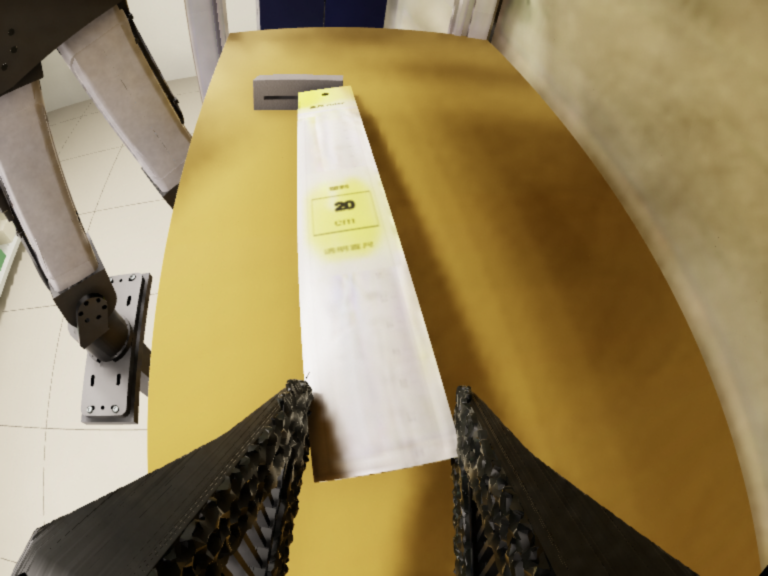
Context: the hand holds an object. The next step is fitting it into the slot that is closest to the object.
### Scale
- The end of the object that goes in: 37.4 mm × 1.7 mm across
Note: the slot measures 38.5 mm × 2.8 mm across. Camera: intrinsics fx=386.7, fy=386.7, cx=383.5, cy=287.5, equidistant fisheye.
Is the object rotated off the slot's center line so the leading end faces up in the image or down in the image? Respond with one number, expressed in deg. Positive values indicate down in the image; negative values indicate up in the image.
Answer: -8

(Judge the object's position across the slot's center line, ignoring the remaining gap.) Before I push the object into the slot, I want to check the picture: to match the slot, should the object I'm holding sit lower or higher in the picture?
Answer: lower

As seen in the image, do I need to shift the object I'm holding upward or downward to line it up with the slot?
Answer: downward

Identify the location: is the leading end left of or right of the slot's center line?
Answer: right

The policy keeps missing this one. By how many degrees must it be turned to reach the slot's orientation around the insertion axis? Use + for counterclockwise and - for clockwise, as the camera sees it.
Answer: -9°

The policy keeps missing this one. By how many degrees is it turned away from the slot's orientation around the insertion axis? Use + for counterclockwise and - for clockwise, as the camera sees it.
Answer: 9°

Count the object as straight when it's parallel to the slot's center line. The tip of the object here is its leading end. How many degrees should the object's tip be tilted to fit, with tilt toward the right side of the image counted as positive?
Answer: 5°

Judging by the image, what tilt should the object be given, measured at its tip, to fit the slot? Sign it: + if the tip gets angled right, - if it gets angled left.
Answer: 5°
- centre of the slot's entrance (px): (290, 97)
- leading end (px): (324, 89)
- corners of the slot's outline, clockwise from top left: (263, 96), (316, 96), (316, 99), (263, 99)
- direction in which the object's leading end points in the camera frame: [-0.17, -0.75, 0.64]
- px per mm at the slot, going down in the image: 1.3

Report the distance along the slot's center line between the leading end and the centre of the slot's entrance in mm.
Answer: Unclear from nearly end-on: probably 0 to 26 mm. A side view would settle it.
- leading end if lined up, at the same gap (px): (289, 98)
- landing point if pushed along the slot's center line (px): (324, 88)
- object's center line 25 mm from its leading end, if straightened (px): (322, 96)
